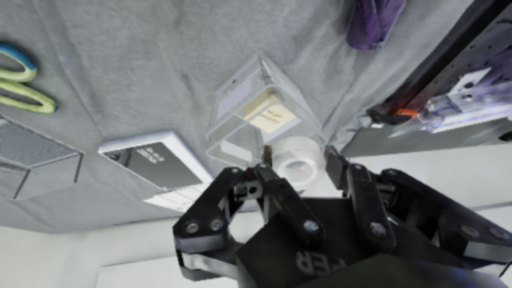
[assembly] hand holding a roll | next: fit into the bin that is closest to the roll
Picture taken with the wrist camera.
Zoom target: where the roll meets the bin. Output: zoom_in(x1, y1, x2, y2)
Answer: zoom_in(140, 0, 390, 250)
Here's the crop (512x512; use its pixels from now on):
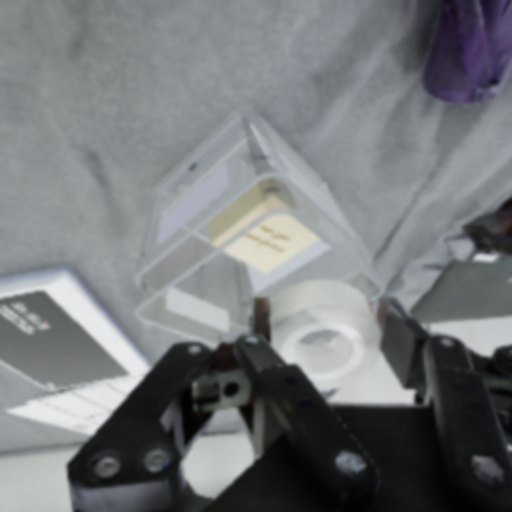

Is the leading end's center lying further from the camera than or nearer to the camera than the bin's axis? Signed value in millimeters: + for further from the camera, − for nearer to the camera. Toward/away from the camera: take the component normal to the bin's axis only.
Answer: -1

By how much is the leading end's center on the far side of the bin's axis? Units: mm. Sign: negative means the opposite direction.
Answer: -1

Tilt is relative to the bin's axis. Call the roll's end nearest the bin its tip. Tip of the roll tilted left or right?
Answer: Right

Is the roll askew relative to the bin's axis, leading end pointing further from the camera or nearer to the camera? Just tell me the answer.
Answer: further
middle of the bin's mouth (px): (264, 303)
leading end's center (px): (316, 324)
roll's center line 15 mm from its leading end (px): (321, 346)
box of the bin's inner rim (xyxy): [132, 207, 385, 357]
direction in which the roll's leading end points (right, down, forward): [0.01, -0.60, 0.80]
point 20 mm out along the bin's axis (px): (271, 337)
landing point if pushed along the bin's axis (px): (307, 292)
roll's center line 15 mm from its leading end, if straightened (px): (324, 352)
